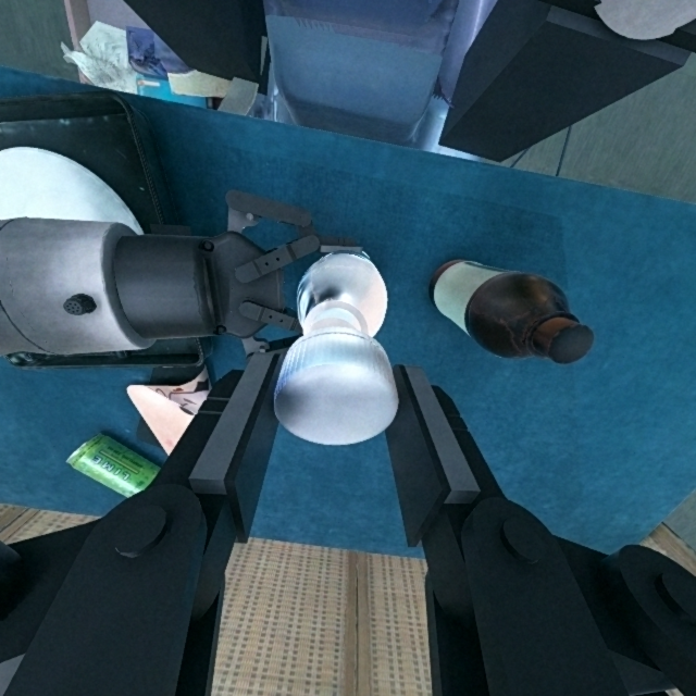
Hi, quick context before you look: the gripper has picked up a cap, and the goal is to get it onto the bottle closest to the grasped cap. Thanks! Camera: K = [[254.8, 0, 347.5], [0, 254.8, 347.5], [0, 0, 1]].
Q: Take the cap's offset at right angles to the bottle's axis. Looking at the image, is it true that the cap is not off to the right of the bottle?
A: No
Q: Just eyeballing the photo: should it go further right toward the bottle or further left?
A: It should go further left.
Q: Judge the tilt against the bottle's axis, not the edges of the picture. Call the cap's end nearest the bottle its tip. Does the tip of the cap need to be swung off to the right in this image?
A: Yes.
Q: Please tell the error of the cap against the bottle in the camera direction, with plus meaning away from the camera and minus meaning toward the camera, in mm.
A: -5.9 mm
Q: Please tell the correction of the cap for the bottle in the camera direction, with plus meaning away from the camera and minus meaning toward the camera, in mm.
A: +5.9 mm
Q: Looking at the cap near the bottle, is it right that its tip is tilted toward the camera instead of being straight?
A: Yes
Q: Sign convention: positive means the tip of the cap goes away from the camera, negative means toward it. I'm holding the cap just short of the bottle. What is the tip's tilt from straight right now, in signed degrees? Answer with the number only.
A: -15
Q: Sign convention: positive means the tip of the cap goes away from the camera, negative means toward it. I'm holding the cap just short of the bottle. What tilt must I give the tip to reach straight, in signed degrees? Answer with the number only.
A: 15
